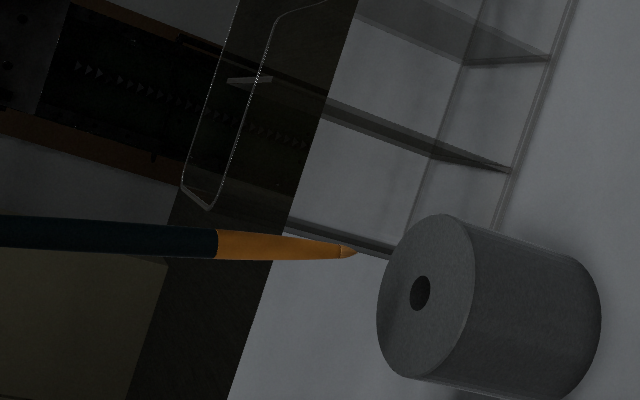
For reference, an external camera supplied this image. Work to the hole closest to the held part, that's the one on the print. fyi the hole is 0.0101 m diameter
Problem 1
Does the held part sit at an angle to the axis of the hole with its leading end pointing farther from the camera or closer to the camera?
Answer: Farther

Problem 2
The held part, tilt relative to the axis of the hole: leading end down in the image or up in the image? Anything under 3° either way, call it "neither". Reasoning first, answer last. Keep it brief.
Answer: Leading end at (357,252)
50 mm back along its center line: (182,241)
If it were straight, that would be at (185,202)
The difference has a component of 38.6 px down in the image
At about 4.07 px/mm, that's 38.6 / 4.07 = 9.5 mm
Its tail end leans asin(9.5 / 50) = 11° that way, so its leading end points up in the image
=> Up

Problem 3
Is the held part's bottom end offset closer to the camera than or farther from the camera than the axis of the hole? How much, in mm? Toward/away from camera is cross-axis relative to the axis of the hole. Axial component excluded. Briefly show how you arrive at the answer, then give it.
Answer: Leading end at (357,252), hole at (419,293)
Gap along the axis ≈ 19.2 mm
Pushed straight in, it lands at (415,269)
Its miss has a component of 10.6 px farther from the camera
Scale that way ≈ 1.89 px/mm
Offset = 10.6 / 1.89 = 5.6 mm
=> Farther, 5.6 mm

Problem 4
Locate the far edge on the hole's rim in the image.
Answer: (410,290)

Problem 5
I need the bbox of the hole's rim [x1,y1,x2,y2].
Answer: [409, 275, 430, 310]

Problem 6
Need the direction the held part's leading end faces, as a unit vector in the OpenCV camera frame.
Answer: [0.88, 0.09, 0.47]

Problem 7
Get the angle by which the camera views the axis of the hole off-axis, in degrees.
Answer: 58°

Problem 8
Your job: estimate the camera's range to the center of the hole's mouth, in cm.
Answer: 19.7 cm

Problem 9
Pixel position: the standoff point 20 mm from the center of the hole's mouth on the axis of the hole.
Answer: (358,276)

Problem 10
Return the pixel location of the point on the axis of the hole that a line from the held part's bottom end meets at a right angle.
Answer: (360,276)
